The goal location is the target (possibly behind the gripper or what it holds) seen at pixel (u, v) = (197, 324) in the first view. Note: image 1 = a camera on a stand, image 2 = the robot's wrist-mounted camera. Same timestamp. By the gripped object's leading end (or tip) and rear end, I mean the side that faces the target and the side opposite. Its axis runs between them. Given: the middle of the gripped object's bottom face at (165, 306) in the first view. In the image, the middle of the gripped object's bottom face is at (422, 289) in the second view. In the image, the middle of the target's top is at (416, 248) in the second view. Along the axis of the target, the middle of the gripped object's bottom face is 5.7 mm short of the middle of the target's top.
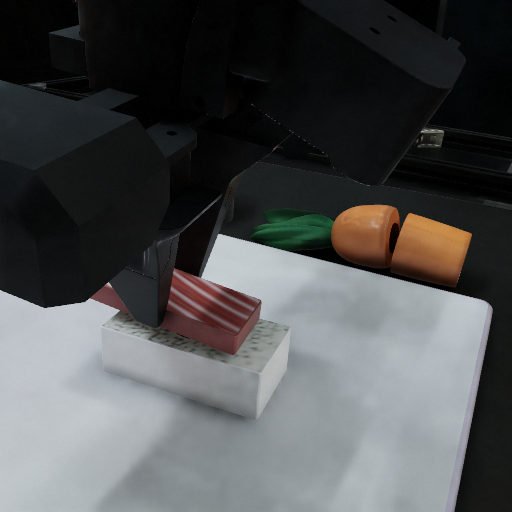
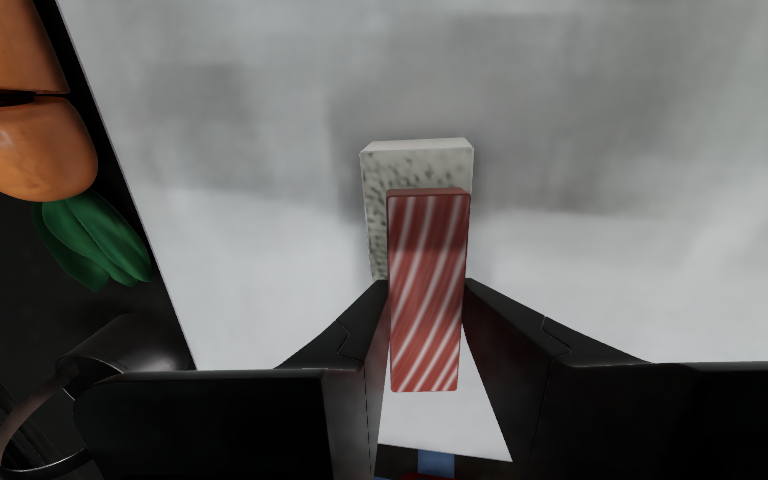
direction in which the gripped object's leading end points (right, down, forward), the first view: [-0.11, 0.82, 0.57]
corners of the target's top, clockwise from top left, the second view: (358, 150), (475, 146), (462, 325), (374, 322)
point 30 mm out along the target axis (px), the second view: (413, 298)
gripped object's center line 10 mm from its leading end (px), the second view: (425, 304)
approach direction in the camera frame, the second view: [0.13, -0.43, 0.89]
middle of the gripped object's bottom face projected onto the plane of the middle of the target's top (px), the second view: (422, 281)
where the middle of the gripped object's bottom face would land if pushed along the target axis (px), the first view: (165, 318)
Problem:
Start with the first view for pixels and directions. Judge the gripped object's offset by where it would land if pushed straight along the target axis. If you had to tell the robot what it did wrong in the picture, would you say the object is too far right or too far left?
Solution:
I'd say it's too far left.
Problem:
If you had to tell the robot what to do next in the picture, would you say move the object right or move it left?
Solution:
I'd say move it right.
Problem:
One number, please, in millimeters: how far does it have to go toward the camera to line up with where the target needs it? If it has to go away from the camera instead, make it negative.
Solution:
+4.8 mm
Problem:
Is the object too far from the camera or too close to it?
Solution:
Too far from the camera, by 4.8 mm.
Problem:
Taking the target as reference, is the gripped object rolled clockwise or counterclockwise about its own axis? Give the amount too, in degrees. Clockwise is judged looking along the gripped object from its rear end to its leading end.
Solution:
clockwise, 1°
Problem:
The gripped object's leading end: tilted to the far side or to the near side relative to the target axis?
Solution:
far side
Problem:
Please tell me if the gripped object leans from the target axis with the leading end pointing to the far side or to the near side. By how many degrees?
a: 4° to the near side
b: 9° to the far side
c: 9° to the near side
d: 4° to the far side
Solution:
b
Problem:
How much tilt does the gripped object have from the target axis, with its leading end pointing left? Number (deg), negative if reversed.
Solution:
1
